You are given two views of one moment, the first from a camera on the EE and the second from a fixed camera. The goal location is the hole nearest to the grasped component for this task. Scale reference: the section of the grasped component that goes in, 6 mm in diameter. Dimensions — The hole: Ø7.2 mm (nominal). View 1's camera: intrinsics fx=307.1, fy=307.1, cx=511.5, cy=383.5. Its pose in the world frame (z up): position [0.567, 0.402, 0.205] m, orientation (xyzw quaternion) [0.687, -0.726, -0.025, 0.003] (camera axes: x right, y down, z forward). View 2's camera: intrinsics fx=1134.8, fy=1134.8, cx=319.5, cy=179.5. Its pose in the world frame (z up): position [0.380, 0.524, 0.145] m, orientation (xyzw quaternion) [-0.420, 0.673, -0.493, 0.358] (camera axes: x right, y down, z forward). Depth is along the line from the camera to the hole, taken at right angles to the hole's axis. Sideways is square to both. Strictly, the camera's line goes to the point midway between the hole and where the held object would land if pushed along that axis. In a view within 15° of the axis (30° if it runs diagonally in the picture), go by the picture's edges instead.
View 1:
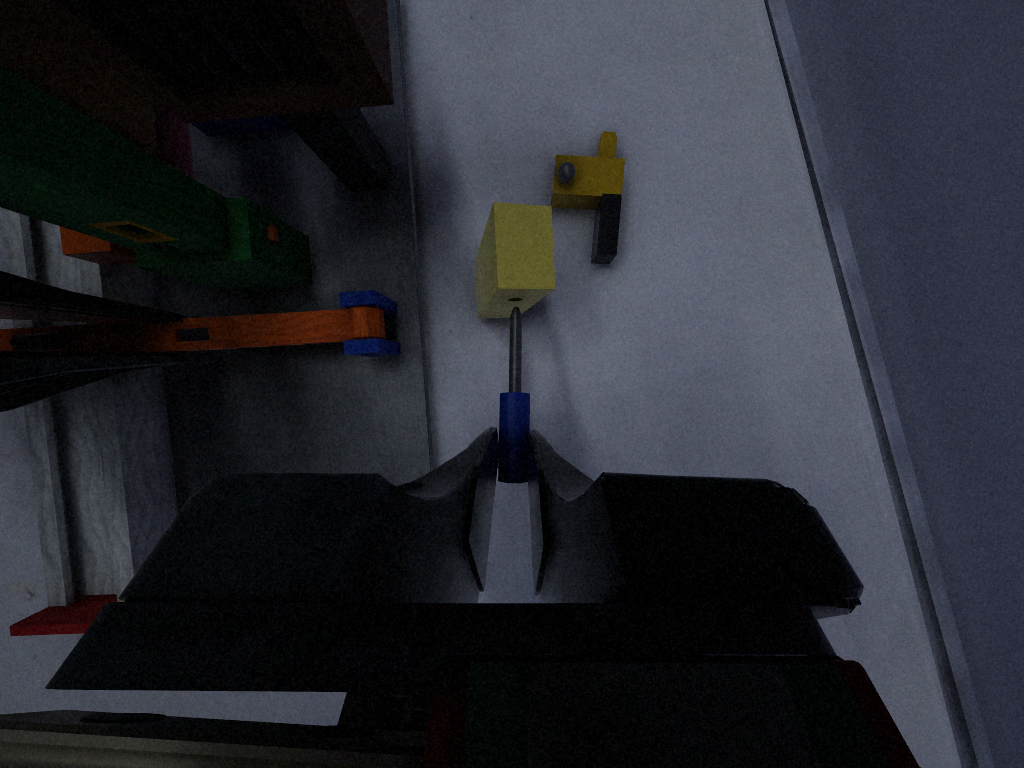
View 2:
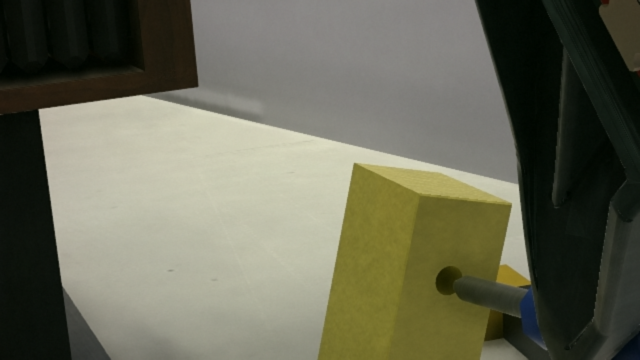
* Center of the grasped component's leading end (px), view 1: (516, 307)
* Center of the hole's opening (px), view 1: (515, 299)
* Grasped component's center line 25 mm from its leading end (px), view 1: (515, 356)
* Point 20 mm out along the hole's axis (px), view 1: (517, 340)
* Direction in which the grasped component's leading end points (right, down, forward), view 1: [0.01, -0.99, 0.16]
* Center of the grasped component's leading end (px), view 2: (458, 285)
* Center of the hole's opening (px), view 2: (449, 280)
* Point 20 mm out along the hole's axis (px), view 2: (493, 307)
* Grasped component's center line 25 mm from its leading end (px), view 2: (508, 299)
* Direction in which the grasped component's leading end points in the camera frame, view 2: [-0.31, -0.03, 0.95]
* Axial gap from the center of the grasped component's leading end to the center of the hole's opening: 3.8 mm
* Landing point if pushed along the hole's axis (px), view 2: (449, 281)
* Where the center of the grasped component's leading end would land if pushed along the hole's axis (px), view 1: (515, 299)

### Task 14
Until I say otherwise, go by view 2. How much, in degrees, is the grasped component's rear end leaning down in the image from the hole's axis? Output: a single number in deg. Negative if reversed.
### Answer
-7

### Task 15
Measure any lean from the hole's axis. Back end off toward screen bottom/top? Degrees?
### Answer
Toward screen top, 7°

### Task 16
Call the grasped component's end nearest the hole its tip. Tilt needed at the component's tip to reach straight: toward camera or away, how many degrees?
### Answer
Toward, 10°

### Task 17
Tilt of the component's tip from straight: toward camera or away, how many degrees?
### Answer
Away, 10°

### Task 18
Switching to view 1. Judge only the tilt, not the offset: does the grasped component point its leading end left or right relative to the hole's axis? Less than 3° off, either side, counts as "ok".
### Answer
Right
